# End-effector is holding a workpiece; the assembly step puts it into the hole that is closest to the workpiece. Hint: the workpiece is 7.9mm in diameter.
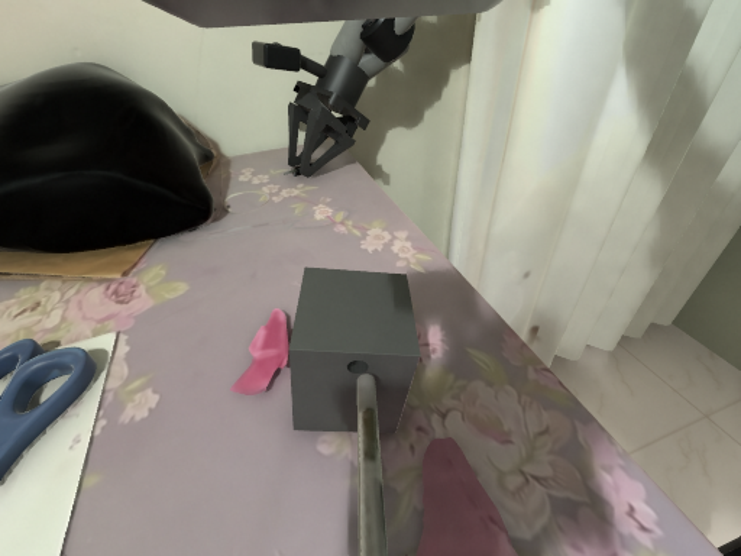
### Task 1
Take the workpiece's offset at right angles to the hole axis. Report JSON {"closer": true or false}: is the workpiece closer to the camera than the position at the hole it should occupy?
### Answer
{"closer": false}
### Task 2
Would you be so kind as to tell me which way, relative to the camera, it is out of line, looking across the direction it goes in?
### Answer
Away from the camera
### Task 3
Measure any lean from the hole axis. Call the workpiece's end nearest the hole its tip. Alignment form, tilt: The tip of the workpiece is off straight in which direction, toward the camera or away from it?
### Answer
The tip is off straight by 14° away from the camera.
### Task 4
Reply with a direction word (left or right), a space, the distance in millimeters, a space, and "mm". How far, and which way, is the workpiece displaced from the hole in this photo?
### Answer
right 3.7 mm
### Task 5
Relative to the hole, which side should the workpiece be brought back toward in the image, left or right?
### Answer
Left
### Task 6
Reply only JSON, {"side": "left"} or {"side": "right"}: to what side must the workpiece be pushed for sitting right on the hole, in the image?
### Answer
{"side": "left"}
